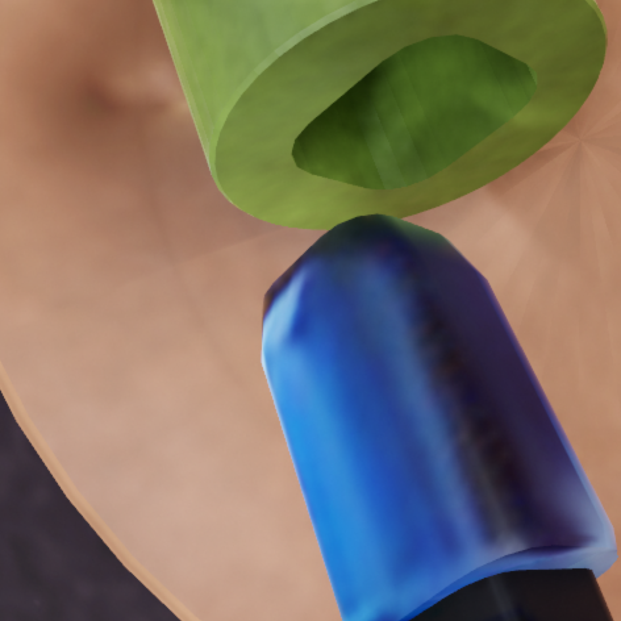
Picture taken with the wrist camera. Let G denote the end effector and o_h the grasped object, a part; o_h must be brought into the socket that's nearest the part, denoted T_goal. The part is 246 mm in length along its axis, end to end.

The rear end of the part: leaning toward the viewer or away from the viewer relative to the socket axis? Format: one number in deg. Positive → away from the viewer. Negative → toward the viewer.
-10

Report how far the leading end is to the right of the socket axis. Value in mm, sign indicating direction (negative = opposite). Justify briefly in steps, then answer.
Leading end at [355, 267], socket at [417, 119]
Gap along the axis ≈ 15.5 mm
Pushed straight in, it lands at [313, 158]
Its miss has a component of 110.6 px to the left
Scale that way ≈ 8.16 px/mm
Offset = 110.6 / 8.16 = 13.6 mm
Answer: -13.6

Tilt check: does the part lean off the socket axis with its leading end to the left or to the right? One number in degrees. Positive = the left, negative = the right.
2
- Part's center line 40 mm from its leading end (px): [480, 575]
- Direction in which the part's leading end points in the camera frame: [-0.38, -0.79, 0.49]
